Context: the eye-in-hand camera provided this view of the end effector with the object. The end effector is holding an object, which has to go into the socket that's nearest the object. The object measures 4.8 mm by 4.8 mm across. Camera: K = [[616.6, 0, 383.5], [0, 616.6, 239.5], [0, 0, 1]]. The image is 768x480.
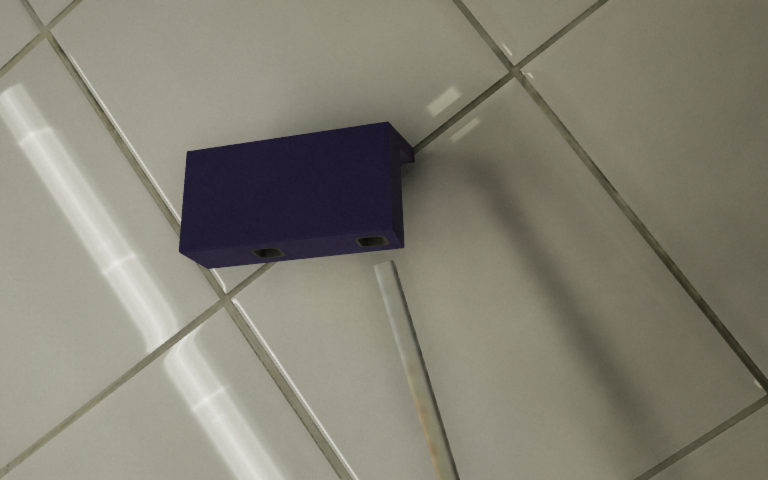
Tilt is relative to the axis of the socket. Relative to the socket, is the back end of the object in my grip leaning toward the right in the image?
Yes
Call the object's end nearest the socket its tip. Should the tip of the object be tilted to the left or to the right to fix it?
The tip should be tilted to the right.
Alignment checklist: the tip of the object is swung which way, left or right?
left
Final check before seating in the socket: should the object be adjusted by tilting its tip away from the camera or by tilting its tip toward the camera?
It should be adjusted by tilting its tip 5° away from the camera.
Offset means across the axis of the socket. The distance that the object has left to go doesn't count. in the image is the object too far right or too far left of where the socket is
too far right
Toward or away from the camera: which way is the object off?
Away from the camera
